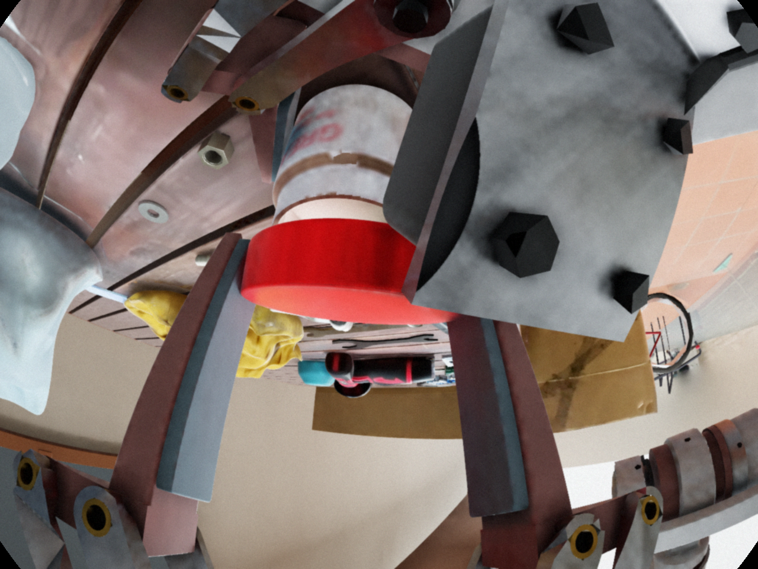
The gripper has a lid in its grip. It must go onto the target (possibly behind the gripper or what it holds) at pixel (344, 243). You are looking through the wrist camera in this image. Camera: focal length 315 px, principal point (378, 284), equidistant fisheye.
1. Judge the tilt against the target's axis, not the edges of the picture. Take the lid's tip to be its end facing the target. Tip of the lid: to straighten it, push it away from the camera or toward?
Away
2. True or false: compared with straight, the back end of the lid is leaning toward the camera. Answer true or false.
false
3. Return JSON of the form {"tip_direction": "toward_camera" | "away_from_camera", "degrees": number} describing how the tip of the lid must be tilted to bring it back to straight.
{"tip_direction": "away_from_camera", "degrees": 11}
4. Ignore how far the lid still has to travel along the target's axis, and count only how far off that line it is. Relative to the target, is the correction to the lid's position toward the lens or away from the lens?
Away from the lens
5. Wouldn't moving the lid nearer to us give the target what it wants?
No
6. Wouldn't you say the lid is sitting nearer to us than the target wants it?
Yes
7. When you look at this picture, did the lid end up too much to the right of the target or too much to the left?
right
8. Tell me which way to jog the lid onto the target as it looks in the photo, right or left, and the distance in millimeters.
Left, 4.3 millimeters
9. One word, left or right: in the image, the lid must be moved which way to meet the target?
left
